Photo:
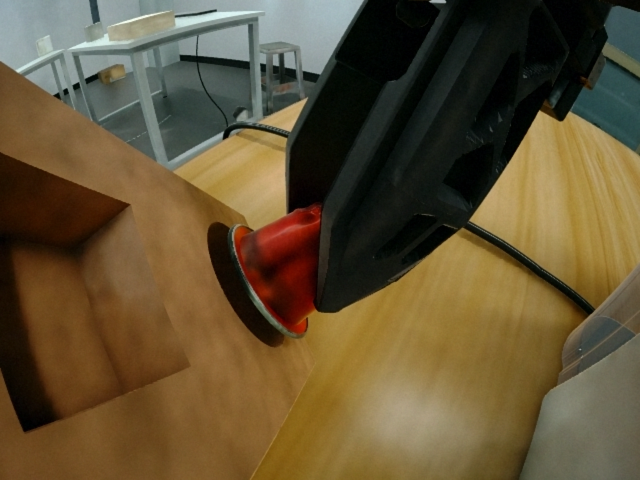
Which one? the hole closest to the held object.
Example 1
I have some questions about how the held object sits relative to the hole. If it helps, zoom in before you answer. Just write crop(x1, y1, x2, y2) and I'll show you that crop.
crop(160, 150, 390, 380)
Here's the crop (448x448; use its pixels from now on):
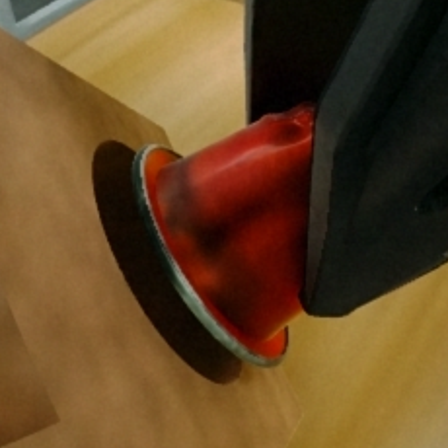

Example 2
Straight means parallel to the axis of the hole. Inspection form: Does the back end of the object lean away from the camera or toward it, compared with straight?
The back end leans 4° toward the camera.

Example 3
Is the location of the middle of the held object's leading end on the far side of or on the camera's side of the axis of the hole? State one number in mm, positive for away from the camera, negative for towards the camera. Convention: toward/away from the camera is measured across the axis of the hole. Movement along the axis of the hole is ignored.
+2.5

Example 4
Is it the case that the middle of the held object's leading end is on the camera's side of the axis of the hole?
no

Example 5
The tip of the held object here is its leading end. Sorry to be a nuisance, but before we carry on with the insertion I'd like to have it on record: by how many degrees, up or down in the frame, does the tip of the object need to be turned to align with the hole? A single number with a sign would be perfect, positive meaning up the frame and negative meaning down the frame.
+4°

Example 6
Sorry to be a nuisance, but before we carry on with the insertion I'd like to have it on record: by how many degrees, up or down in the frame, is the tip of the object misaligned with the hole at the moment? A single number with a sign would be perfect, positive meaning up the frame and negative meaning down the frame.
-4°

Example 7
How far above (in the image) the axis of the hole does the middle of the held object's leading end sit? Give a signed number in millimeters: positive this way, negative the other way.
-2.2

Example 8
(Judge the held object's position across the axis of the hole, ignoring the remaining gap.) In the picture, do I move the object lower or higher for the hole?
Move it higher in the picture.
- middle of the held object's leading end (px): [211, 256]
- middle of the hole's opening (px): [173, 259]
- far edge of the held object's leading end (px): [240, 238]
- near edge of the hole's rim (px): [126, 281]
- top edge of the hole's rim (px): [113, 139]
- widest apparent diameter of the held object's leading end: 256 px
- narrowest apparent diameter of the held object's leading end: 85 px
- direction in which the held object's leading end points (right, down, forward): [-0.84, 0.53, 0.11]
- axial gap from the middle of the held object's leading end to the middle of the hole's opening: 4.6 mm
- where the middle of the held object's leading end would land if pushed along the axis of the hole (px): [185, 269]
